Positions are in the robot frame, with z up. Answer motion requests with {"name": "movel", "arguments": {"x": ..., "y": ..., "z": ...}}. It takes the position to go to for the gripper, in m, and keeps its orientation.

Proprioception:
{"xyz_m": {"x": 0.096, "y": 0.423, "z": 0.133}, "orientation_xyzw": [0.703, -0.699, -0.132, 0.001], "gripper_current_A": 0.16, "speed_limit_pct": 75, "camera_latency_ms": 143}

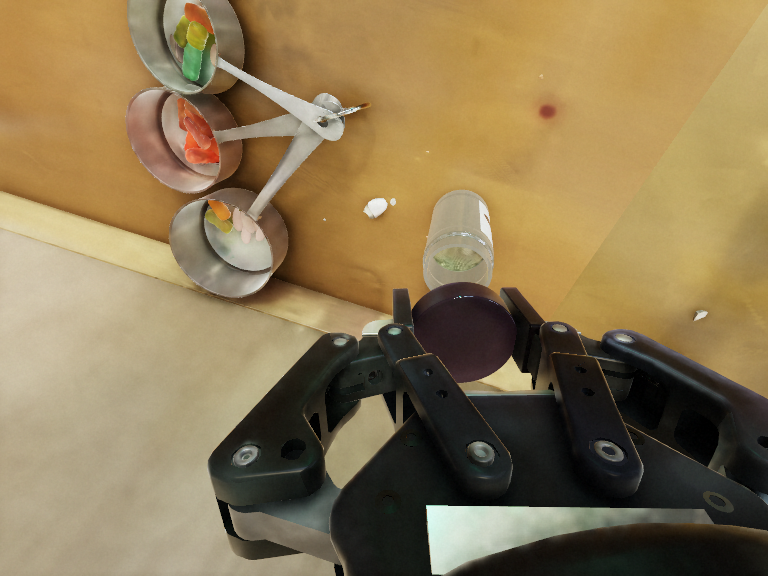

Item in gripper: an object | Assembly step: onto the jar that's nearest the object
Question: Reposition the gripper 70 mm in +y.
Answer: {"name": "movel", "arguments": {"x": 0.096, "y": 0.493, "z": 0.133}}

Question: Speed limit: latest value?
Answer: 75%

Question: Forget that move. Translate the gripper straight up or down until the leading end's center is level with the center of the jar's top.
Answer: {"name": "movel", "arguments": {"x": 0.096, "y": 0.423, "z": 0.079}}
